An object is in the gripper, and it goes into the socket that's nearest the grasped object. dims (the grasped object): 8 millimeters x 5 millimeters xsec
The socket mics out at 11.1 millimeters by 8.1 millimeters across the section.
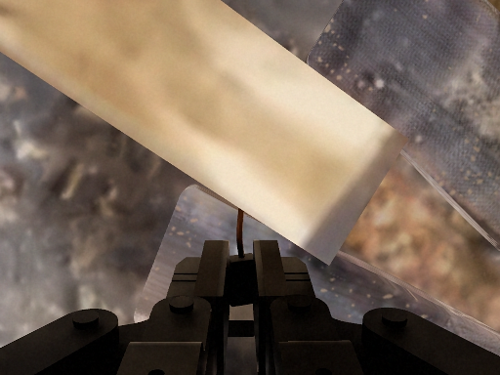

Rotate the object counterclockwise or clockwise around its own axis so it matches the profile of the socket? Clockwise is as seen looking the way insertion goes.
clockwise

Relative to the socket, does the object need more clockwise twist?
Yes.

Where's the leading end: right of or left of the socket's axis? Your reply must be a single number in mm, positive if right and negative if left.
+2.1

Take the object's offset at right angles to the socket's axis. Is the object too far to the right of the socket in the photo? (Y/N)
Y

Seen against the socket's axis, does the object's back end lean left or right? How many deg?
0.7 degrees right

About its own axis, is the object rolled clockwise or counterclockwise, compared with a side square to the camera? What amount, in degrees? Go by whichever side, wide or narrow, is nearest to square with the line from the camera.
18.0 degrees counterclockwise

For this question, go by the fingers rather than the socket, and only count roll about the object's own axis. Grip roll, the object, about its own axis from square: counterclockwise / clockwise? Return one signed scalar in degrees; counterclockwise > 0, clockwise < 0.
+18.0

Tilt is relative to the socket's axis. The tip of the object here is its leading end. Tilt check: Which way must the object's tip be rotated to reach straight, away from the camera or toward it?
The tip must be rotated 5.2° away from the camera.

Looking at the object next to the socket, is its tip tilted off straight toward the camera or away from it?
Its tip is tilted off toward the camera.

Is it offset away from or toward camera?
Away

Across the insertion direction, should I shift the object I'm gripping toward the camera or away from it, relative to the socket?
I should shift it toward the camera.
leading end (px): x=241, y=301
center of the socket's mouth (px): x=235, y=328
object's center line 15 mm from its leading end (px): x=241, y=253
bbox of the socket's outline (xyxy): [215, 320, 254, 337]
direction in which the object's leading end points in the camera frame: [0.00, 0.96, 0.28]
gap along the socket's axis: 6.8 mm
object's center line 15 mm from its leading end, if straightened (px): x=241, y=255
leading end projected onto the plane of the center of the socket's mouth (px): x=242, y=321
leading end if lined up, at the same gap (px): x=234, y=308
